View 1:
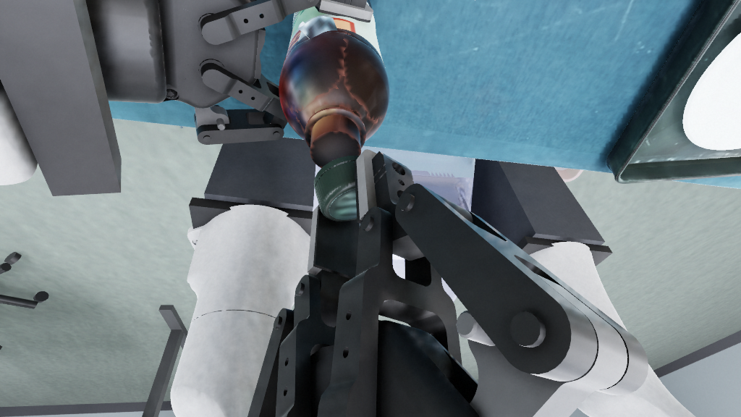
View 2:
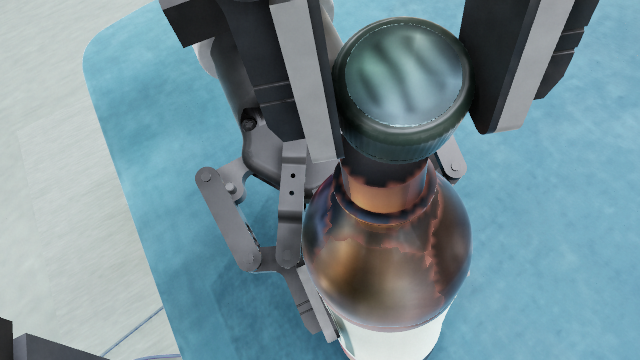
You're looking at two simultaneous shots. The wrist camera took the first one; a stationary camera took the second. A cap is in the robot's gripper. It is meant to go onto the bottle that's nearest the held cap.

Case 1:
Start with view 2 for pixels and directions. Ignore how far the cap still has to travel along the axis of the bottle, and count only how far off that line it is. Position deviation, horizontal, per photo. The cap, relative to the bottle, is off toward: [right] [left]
Right
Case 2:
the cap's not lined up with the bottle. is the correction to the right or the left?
to the left
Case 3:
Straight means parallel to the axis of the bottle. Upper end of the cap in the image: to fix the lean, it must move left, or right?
left
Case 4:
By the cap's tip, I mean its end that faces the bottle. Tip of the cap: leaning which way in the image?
Left
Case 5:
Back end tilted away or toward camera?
toward
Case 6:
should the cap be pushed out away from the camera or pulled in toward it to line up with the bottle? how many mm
pushed out away from the camera, 2.3 mm
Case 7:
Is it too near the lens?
Yes
